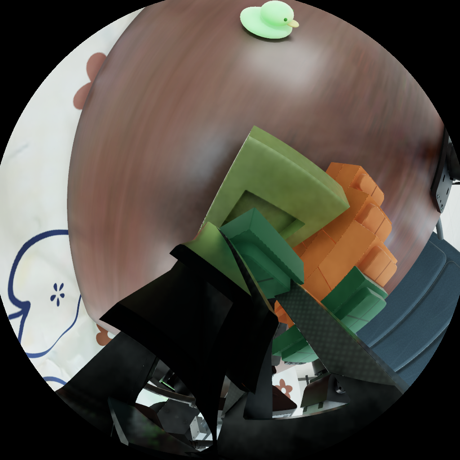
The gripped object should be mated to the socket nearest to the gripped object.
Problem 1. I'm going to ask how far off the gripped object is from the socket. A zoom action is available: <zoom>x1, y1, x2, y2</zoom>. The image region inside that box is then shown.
<zoom>120, 100, 360, 340</zoom>
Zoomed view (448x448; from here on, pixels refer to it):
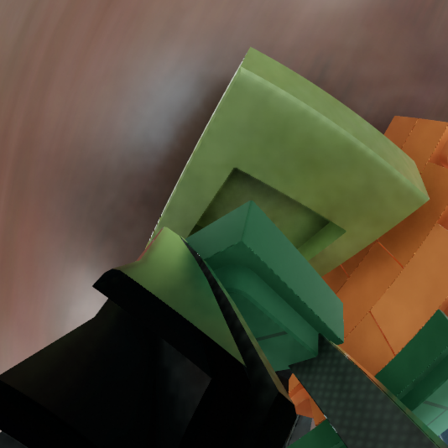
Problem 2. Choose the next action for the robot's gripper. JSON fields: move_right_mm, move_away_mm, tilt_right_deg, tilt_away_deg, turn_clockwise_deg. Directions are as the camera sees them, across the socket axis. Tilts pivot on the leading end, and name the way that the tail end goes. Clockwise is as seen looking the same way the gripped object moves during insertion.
{"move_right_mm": 2.4, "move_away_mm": 11.9, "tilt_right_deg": 1, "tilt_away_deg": 6, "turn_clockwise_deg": -20}
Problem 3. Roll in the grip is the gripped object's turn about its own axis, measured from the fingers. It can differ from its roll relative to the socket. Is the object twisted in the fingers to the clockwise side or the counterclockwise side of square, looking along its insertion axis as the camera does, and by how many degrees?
the clockwise side, 9 degrees
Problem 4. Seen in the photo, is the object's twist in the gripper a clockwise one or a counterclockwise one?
It's a clockwise twist.
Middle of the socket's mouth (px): (260, 236)
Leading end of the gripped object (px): (240, 285)
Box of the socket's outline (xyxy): [184, 166, 347, 283]
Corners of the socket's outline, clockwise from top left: (234, 166), (347, 231), (276, 283), (184, 241)
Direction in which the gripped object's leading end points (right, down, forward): [0.25, -0.69, 0.68]
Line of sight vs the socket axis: 49°
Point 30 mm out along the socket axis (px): (241, 335)
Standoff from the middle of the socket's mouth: 2.42 cm
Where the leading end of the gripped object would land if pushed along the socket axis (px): (256, 205)
